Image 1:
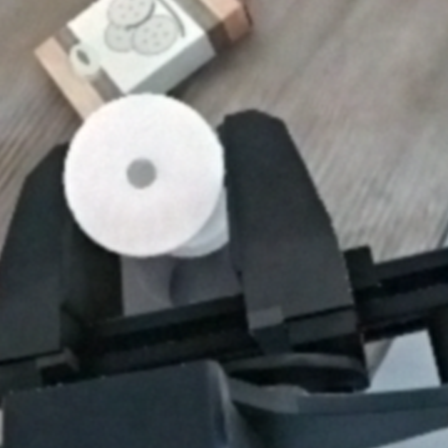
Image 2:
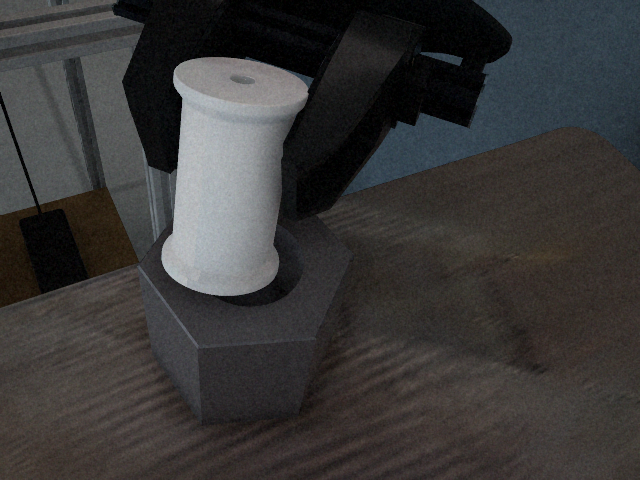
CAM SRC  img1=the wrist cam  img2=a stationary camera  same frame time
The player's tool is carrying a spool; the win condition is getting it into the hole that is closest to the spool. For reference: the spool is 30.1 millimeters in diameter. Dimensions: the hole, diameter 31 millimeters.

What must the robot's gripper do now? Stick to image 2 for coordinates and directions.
Tilt the spool's top 5° left and 20° towards the camera, pivoting on its bottom. Move the spool 7.6 mm right and 8.0 mm away from the camera. Then guide it straight in.
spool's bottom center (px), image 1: (187, 196)
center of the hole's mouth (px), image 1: (190, 251)
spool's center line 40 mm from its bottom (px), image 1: (152, 179)
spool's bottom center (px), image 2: (220, 260)
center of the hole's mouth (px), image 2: (249, 259)
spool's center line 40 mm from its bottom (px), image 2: (238, 117)
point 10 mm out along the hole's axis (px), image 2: (250, 237)
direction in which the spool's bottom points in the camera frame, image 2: [-0.18, 0.84, 0.52]
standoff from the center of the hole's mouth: 10.0 mm
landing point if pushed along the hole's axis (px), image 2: (220, 282)
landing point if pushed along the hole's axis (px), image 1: (198, 211)
